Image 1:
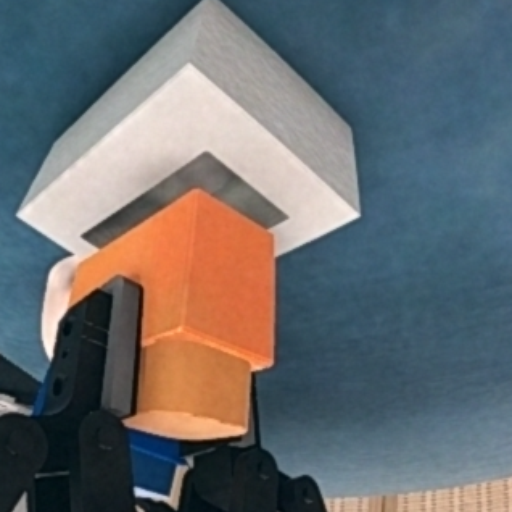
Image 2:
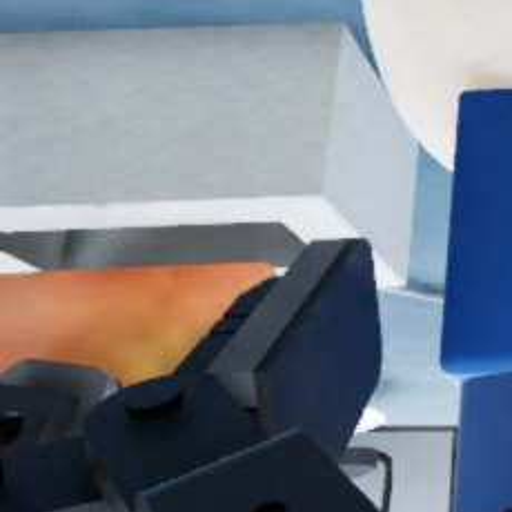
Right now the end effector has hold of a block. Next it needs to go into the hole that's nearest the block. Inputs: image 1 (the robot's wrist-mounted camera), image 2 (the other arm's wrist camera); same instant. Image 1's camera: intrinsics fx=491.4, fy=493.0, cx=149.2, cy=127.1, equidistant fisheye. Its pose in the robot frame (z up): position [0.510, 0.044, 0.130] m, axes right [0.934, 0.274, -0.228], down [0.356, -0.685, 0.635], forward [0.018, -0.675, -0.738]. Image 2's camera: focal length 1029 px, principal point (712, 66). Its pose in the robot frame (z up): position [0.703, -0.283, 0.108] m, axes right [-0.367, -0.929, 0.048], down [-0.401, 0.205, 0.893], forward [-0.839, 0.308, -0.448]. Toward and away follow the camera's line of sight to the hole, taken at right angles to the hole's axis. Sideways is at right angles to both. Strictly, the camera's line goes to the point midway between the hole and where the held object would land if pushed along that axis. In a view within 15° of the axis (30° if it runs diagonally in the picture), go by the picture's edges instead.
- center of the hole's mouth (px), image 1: (175, 229)
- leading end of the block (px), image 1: (167, 252)
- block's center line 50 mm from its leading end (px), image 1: (144, 408)
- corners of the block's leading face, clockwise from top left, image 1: (77, 264), (196, 187), (275, 235), (147, 297)
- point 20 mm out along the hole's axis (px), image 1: (162, 280)
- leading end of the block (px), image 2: (154, 293)
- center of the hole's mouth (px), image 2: (161, 251)
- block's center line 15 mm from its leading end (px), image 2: (137, 359)
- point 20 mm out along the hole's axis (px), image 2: (144, 338)
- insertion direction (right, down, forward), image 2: [-0.05, -0.89, 0.45]
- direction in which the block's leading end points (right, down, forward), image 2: [-0.04, -0.84, 0.54]
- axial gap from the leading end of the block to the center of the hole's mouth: 9.7 mm
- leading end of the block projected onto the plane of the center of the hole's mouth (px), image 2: (163, 251)
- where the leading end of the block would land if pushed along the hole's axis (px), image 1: (173, 228)
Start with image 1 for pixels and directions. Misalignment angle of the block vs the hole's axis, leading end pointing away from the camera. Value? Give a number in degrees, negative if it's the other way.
-3
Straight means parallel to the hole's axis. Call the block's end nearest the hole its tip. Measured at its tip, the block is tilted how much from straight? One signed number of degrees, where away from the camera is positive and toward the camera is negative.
-3°
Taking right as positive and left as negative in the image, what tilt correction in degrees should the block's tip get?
5°
